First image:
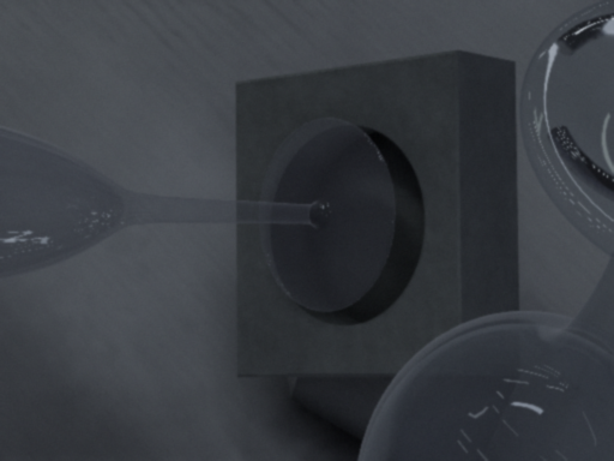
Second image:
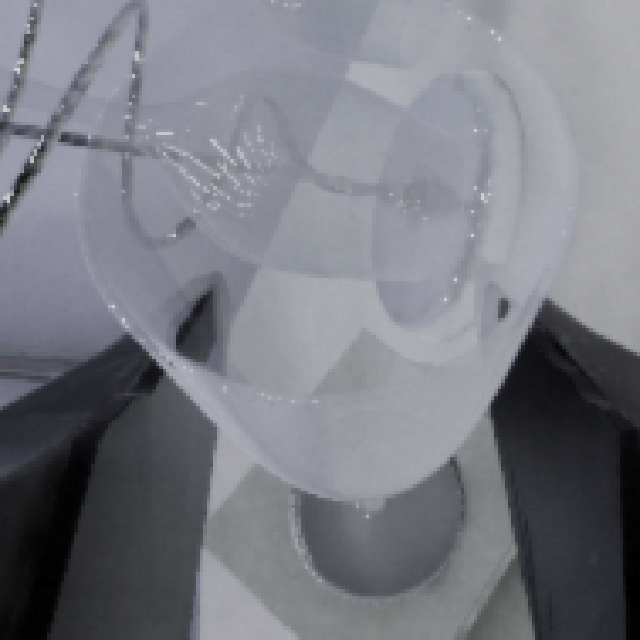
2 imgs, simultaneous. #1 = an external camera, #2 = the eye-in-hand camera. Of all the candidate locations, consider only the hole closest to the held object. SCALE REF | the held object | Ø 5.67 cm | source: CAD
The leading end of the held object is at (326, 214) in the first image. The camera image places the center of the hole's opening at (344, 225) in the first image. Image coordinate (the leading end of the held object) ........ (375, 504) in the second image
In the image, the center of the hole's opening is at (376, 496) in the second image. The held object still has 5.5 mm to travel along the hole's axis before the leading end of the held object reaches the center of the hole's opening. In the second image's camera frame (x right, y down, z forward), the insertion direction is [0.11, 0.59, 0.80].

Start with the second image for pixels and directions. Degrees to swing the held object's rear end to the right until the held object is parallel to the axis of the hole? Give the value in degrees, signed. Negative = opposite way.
-5.3
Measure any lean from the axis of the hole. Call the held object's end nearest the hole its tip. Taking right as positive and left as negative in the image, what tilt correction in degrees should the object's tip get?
5.3°
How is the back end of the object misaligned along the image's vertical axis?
Tilted down
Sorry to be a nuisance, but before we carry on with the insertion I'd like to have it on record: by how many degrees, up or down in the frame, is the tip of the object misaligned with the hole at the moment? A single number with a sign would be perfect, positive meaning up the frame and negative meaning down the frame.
+2.1°
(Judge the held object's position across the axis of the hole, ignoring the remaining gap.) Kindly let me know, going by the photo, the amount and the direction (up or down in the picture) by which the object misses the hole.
Down, 4 mm
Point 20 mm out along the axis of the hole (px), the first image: (300, 221)
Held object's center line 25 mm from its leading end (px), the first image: (264, 212)
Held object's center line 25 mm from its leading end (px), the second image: (372, 489)
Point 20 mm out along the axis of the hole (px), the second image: (369, 481)
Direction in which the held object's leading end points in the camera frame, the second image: [0.02, 0.56, 0.83]
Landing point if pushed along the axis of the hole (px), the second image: (377, 508)
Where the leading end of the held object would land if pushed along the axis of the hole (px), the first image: (338, 215)
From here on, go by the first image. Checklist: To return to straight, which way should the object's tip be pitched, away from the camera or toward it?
The tip should be pitched 5.3° away from the camera.
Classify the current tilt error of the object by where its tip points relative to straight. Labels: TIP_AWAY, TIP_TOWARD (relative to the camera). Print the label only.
TIP_TOWARD
